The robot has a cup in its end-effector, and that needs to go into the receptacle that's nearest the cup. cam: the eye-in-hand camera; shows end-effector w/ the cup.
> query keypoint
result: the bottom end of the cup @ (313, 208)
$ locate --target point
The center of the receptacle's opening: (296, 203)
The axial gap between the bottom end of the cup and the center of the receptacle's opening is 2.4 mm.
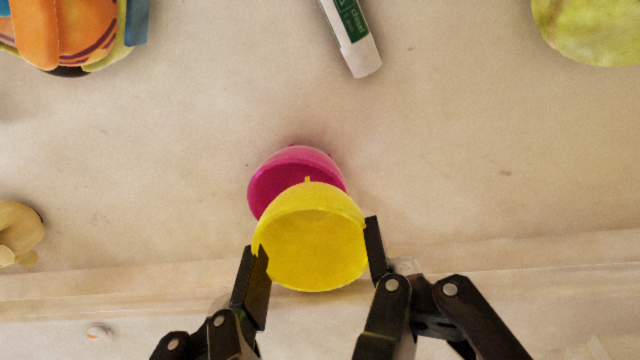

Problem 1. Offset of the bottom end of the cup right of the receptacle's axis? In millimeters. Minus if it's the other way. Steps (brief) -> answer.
Leading end at (313, 208), receptacle at (296, 203)
Gap along the axis ≈ 2.4 mm
Pushed straight in, it lands at (314, 205)
Its miss has a component of 17.3 px right
Scale that way ≈ 1.74 px/mm
Offset = 17.3 / 1.74 = 9.9 mm
Answer: 9.9
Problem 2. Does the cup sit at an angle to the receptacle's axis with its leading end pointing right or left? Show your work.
Leading end at (313, 208)
30 mm back along its center line: (313, 246)
If it were straight, that would be at (307, 246)
The difference has a component of 5.3 px right
At about 2.03 px/mm, that's 5.3 / 2.03 = 2.6 mm
Its rear end leans asin(2.6 / 30) = 5° that way, so its leading end points left
Answer: Left
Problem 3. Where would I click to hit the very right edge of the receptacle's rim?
(343, 212)
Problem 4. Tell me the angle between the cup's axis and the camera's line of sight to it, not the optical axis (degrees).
39°
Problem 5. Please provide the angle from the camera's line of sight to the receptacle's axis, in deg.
39°
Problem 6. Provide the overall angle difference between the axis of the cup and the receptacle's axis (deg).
5°
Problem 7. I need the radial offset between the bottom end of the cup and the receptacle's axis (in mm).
10.0 mm
